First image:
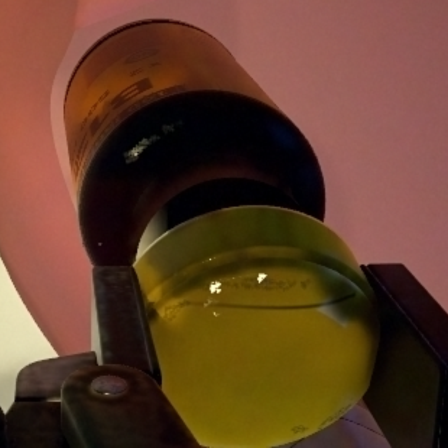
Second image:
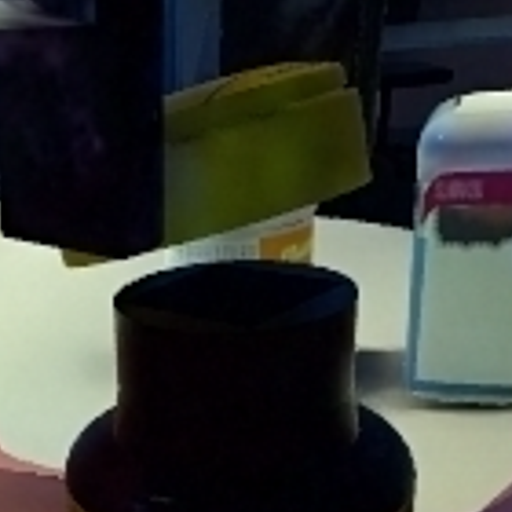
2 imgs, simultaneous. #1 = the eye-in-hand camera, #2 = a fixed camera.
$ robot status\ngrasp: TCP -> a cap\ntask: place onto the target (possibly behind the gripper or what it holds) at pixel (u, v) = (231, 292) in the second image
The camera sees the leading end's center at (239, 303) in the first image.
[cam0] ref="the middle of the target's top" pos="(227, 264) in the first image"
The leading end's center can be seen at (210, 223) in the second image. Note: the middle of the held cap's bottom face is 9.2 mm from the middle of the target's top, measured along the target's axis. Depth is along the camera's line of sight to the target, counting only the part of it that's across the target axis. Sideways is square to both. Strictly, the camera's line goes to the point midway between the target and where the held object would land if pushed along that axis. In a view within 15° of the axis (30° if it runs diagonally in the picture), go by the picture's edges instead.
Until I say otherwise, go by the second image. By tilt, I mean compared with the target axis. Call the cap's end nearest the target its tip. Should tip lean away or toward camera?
away

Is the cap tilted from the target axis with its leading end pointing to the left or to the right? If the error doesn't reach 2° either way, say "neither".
Right

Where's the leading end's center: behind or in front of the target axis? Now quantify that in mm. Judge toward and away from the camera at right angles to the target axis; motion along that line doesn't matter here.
1 mm behind

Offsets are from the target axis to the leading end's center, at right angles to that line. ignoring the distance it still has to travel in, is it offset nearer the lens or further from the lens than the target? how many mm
further from the lens, 1 mm

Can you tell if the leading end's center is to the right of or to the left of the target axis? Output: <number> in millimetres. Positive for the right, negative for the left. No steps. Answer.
-3

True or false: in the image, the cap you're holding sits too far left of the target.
True
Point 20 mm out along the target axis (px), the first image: (251, 317)
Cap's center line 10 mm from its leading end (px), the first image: (251, 346)
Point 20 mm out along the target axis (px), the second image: (230, 139)
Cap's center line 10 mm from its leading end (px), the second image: (192, 148)
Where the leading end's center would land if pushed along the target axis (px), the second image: (211, 290)
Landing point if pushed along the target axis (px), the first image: (228, 279)

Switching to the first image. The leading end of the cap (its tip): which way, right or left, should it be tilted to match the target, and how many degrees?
Left, 6.1°
